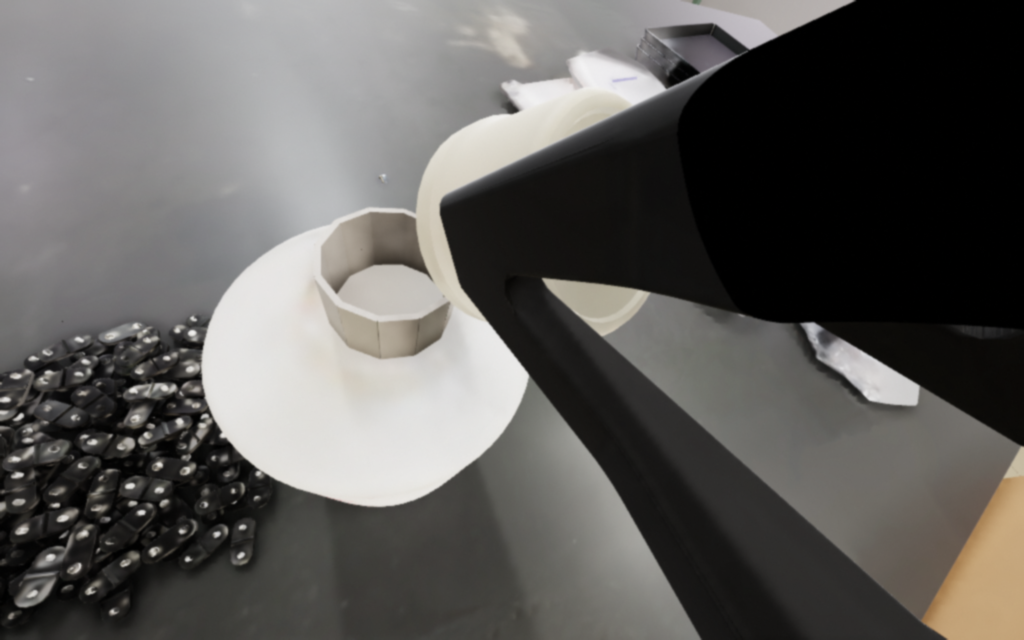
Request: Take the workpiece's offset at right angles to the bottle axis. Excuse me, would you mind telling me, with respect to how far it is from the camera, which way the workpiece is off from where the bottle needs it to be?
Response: Too far from the camera
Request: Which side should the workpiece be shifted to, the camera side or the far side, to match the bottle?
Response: The camera side, 1.9 mm.
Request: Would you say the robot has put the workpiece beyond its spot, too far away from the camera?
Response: Yes
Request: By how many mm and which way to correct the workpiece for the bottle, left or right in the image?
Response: 22.5 mm left
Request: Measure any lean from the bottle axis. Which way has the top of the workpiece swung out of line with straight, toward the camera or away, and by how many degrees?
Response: Toward the camera, 34°
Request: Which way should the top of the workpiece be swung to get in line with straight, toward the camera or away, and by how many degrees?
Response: Away from the camera, 34°
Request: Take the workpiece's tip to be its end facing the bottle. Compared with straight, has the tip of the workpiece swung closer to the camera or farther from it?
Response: farther
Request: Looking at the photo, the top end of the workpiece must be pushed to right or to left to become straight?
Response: left
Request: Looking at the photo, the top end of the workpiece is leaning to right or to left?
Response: right
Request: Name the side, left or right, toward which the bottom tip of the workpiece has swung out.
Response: left
